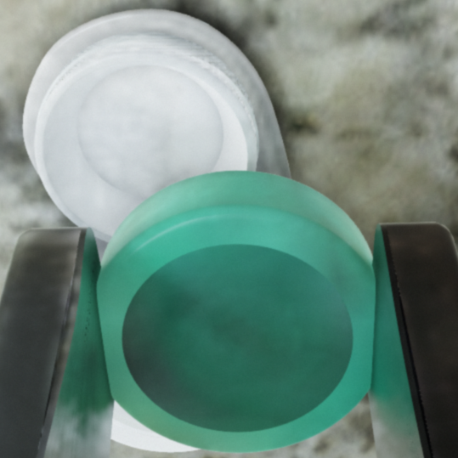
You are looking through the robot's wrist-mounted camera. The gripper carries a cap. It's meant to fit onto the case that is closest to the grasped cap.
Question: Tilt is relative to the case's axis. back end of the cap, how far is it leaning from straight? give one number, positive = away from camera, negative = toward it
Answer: -4°
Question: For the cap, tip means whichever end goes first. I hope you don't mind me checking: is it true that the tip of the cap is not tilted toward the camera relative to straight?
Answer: Yes
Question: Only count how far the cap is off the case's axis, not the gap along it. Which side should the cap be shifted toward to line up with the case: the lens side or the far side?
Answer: the lens side
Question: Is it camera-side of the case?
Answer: No.
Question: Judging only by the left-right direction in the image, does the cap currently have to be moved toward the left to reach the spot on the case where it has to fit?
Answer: Yes
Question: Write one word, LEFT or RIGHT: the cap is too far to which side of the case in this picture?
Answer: RIGHT
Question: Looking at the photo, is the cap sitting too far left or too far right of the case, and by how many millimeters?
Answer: Too far right, 12.0 mm
